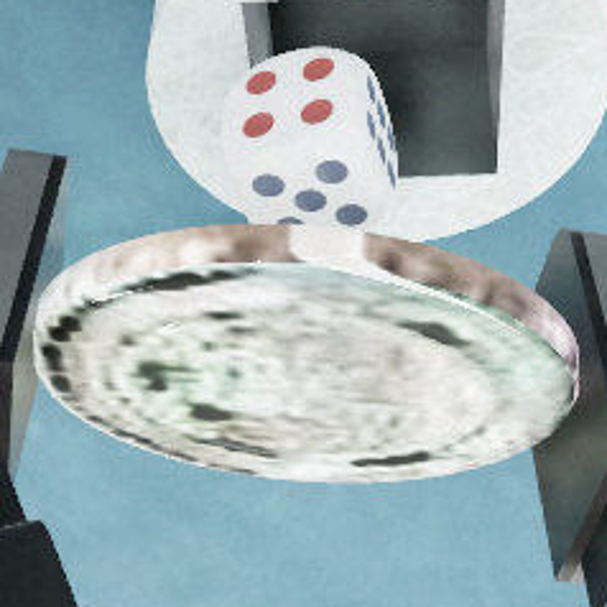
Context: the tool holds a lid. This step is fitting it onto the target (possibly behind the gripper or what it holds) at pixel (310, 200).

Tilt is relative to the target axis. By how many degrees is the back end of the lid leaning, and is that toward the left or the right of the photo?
2°, toward the left.
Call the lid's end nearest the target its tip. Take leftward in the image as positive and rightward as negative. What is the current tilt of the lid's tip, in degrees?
-2°
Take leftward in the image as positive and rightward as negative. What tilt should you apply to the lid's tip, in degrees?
2°
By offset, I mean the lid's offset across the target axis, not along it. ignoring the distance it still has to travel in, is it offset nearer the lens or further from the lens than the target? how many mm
further from the lens, 4.8 mm
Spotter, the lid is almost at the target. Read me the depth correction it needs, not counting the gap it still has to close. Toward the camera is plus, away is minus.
+4.8 mm
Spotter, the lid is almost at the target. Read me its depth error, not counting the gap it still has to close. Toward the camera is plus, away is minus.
-4.8 mm
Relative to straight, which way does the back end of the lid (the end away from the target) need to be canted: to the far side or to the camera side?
Camera side
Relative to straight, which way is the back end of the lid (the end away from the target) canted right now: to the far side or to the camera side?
Far side
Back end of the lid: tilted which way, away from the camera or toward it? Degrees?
Away from the camera, 11°
